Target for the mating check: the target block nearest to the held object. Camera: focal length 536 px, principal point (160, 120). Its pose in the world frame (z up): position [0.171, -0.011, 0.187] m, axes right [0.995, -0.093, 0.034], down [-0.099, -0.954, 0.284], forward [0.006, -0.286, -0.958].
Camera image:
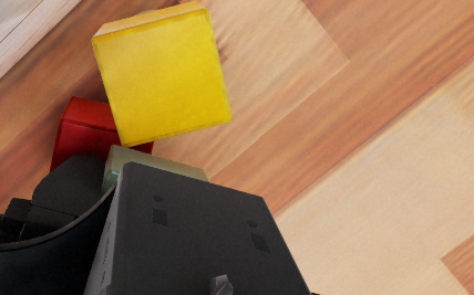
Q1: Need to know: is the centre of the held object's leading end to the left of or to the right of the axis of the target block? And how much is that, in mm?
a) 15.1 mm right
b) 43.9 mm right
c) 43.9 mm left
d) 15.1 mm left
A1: a

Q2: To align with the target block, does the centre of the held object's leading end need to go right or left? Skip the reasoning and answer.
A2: Left

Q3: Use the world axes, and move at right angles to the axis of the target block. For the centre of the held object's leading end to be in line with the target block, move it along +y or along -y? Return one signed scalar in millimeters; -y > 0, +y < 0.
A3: -7.7

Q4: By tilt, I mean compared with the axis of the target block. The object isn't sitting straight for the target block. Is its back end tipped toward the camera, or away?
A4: Toward

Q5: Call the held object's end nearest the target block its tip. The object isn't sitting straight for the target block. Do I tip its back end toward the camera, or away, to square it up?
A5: Away

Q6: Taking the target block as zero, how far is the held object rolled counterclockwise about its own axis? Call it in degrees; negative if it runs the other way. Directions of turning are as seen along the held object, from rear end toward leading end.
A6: -3.8

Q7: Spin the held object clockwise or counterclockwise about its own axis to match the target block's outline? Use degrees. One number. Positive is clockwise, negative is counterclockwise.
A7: -3.8

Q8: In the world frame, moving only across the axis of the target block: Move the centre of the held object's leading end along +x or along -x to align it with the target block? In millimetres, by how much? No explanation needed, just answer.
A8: -x, 13.9 mm

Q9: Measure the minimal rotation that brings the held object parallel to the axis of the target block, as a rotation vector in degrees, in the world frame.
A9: [6, -2, 0]

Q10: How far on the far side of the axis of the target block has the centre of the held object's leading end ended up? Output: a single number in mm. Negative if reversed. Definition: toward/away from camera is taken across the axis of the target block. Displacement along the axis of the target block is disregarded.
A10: 4.8

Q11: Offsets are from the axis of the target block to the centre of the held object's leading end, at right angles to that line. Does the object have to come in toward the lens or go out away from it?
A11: in

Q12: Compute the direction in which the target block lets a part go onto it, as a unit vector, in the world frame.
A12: [0.00, 0.00, -1.00]

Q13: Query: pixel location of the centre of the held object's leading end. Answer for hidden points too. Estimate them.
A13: (144, 200)

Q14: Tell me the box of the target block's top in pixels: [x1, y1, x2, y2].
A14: [42, 118, 155, 222]

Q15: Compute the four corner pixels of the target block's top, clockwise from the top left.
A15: (59, 118), (155, 138), (134, 222), (42, 204)

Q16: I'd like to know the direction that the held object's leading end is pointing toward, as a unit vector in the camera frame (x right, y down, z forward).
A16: [-0.06, -0.19, 0.98]

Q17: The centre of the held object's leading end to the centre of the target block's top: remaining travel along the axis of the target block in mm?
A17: 8.2 mm

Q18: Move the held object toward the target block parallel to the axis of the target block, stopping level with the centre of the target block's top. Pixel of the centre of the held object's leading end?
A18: (144, 189)

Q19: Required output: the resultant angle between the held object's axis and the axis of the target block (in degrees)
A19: 5.9°
